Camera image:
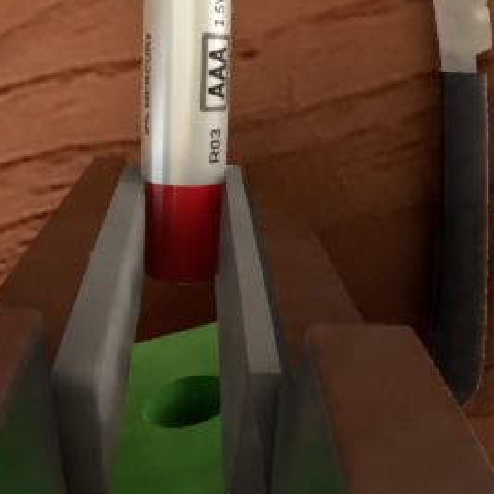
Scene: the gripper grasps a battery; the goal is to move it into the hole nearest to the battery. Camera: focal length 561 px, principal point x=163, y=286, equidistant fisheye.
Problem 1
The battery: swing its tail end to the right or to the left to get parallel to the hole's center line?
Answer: left
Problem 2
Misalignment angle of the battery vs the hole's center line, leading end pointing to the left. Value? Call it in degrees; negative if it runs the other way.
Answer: 15
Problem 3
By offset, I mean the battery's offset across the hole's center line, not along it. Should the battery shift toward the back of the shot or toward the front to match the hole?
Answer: Toward the front
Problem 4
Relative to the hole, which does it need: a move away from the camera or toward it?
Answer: toward
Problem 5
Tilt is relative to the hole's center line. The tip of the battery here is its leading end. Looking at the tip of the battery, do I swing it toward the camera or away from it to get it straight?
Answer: Toward
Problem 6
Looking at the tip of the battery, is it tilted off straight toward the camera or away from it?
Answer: Away
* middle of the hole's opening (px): x=188, y=400
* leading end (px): x=179, y=277
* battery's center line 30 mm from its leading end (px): x=186, y=41
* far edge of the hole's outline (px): x=183, y=378
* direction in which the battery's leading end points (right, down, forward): [-0.02, 0.92, 0.40]
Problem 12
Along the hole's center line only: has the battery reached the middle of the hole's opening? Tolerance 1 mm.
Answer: no
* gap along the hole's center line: 16.9 mm
